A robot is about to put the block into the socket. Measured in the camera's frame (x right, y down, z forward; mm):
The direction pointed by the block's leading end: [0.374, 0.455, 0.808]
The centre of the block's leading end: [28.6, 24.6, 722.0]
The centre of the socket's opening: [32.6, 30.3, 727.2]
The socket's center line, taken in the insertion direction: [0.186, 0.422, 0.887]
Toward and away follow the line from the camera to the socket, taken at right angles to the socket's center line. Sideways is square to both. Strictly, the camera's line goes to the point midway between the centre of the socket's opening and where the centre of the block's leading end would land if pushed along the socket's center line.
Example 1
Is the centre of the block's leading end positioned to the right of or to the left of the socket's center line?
Left
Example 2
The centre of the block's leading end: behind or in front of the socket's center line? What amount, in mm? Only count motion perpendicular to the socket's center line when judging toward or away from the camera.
4 mm behind
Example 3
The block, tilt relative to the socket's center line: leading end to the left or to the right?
Right
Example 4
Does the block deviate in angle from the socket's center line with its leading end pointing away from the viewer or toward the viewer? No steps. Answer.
Toward
